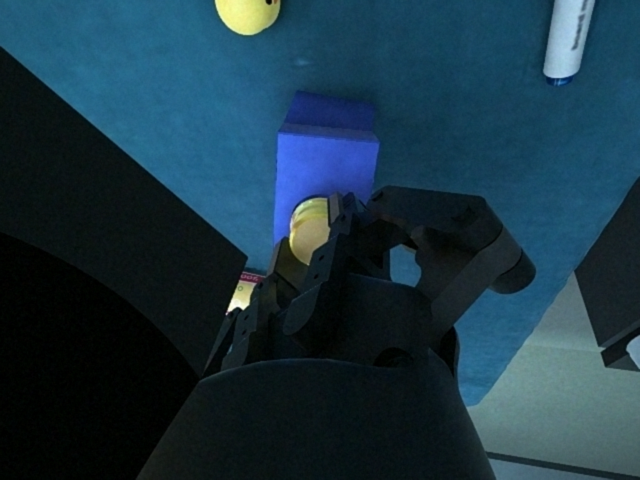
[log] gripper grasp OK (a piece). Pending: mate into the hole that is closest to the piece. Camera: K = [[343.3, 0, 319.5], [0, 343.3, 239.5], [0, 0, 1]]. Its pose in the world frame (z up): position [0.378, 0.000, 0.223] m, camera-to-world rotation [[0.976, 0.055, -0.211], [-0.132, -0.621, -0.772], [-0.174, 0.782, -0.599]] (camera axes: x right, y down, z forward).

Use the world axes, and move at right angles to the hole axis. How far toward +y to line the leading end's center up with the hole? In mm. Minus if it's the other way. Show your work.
Move to the right ≈ -0.2 mm, along [0.98, -0.13, -0.17]
Move away from the viewer ≈ 3.7 mm, along [-0.05, -0.90, 0.43]
y: -0.2 × -0.13 + 3.7 × -0.9 = -3.3 mm
Final answer: -3.3
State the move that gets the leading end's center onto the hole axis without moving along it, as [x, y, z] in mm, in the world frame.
[-0.4, -3.3, 1.6]
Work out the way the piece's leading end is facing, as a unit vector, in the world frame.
[-0.20, -0.41, -0.89]
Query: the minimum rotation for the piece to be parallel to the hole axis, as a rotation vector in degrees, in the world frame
[0, 1, 0]
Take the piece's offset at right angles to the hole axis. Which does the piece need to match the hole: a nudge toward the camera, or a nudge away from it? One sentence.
It needs a nudge away from the camera.
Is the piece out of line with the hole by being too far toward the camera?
Yes
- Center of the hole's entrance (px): [319, 221]
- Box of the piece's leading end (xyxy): [290, 197, 348, 250]
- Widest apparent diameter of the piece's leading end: 58 px
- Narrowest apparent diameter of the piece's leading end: 53 px
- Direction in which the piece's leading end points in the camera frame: [0.01, -0.45, 0.89]
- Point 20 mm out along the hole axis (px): [319, 235]
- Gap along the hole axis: 13.8 mm
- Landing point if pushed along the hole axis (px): [319, 215]
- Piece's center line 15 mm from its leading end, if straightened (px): [319, 236]
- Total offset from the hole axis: 3.7 mm
